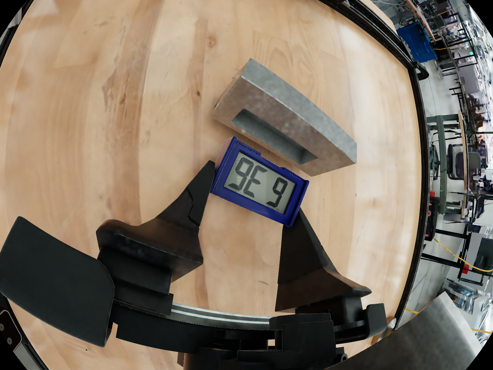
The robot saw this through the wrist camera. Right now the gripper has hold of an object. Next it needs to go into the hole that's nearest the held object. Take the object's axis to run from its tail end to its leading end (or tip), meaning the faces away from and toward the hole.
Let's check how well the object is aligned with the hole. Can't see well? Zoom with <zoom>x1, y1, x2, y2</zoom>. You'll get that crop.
<zoom>190, 60, 350, 220</zoom>
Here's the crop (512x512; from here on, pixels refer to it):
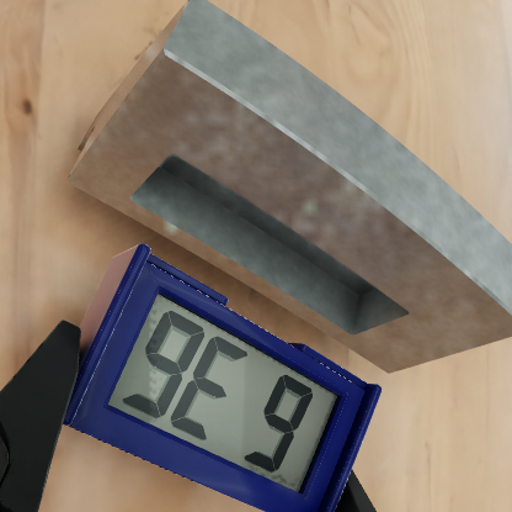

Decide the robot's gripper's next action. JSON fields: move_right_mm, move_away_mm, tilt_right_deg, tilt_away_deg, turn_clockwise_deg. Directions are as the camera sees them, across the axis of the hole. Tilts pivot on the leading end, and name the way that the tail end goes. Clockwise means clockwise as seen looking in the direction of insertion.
{"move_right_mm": 0.4, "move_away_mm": -1.8, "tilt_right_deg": 7, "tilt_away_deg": -13, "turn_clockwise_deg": -1}

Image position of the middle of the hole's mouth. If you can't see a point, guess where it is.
(276, 255)

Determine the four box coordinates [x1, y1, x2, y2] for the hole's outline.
[128, 152, 411, 335]

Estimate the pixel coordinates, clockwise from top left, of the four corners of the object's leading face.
(112, 254), (142, 240), (385, 387), (337, 383)

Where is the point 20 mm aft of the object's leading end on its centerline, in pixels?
(217, 412)

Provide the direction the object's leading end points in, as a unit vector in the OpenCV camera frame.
[0.40, -0.91, 0.11]

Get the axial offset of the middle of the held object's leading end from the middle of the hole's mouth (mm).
16.0 mm

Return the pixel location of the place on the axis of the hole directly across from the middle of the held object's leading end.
(259, 318)

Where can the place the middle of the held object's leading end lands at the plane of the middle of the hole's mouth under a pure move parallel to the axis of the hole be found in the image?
(273, 259)

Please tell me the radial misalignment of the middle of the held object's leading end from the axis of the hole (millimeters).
1.8 mm
